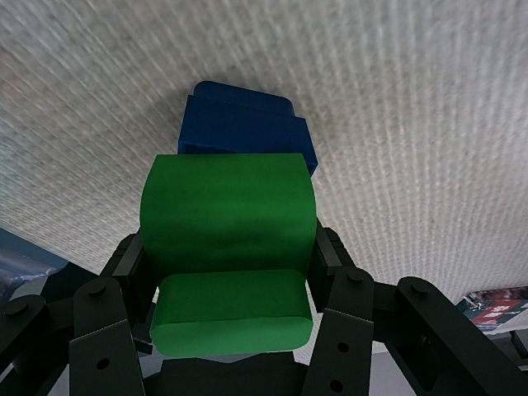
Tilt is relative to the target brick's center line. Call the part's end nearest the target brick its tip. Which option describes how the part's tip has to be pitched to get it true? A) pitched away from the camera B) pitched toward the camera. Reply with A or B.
B
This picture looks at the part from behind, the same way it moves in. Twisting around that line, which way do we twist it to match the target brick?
Clockwise.
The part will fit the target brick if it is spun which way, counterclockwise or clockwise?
clockwise
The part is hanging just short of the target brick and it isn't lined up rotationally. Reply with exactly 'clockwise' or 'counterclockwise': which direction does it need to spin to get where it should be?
clockwise
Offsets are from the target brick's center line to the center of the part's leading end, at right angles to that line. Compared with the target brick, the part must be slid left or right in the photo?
Right
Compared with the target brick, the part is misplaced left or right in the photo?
Left
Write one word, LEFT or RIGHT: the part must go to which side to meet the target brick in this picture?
RIGHT
